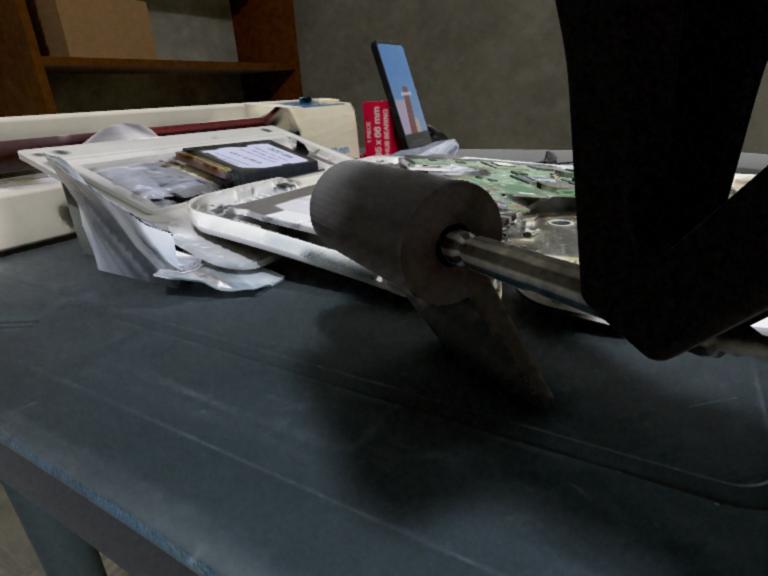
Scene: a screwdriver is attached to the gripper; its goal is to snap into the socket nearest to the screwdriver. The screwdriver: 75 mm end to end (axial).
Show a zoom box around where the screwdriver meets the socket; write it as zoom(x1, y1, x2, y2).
zoom(410, 160, 550, 300)
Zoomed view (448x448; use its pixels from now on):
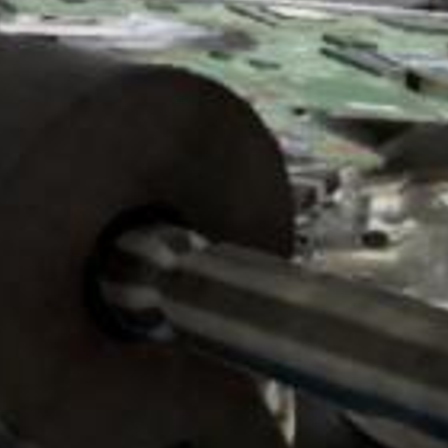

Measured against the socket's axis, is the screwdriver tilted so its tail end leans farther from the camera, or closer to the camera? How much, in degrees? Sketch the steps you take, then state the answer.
Leading end at (138, 273)
20 mm back along its center line: (316, 332)
If it were straight, that would be at (333, 348)
The difference has a component of 21.1 px closer to the camera
At about 11.15 px/mm, that's 21.1 / 11.15 = 1.9 mm
Its tail end leans asin(1.9 / 20) = 5° that way, so its leading end points farther from the camera
So: closer, 5 degrees

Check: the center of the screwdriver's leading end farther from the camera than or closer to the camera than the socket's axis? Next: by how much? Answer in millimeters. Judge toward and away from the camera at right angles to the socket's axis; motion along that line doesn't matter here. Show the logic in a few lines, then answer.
Leading end at (138, 273), socket at (142, 274)
Gap along the axis ≈ 0.4 mm
Pushed straight in, it lands at (134, 272)
Its miss has a component of 7.5 px closer to the camera
Scale that way ≈ 10.42 px/mm
Offset = 7.5 / 10.42 = 0.7 mm
So: closer, 0.7 mm

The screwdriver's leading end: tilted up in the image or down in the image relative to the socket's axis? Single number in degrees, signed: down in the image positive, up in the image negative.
2

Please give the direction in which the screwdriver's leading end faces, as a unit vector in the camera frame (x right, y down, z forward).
[-0.42, -0.26, 0.87]
